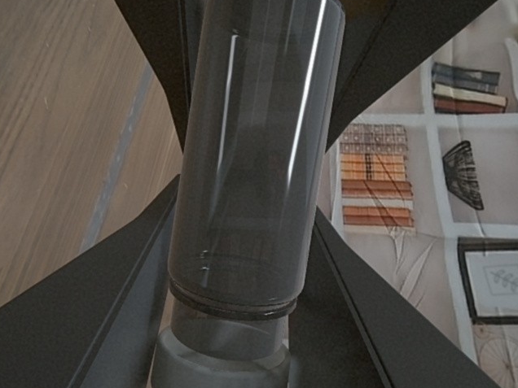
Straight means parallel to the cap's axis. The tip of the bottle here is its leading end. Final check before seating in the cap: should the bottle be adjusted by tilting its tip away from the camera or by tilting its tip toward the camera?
It should be adjusted by tilting its tip 8° toward the camera.
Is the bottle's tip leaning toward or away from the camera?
It's leaning away from the camera.
